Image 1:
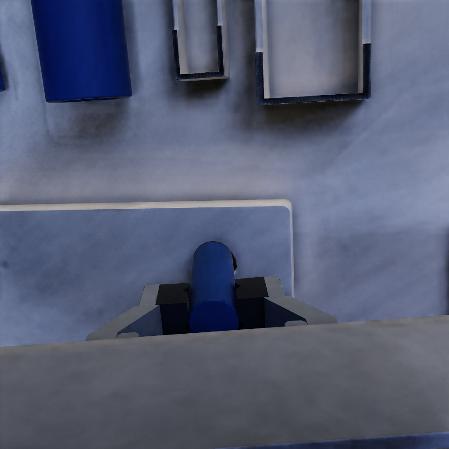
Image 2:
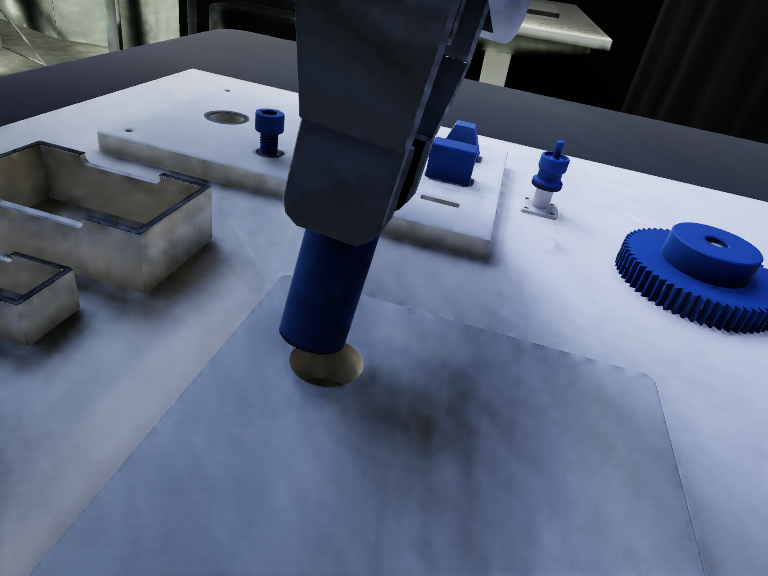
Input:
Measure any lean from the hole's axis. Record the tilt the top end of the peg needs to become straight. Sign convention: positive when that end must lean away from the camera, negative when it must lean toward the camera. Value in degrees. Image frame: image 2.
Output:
-10°

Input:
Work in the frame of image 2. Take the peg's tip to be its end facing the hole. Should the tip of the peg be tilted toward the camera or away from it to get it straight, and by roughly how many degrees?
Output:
Away from the camera, 10°

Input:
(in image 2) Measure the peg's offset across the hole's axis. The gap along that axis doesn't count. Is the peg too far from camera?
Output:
Yes

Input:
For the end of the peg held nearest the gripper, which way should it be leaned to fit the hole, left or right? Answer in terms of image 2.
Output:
left

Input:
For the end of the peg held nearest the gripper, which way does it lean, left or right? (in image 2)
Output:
right

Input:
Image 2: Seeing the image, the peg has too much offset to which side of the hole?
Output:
The left

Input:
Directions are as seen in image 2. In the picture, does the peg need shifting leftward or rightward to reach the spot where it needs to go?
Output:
It needs shifting rightward.
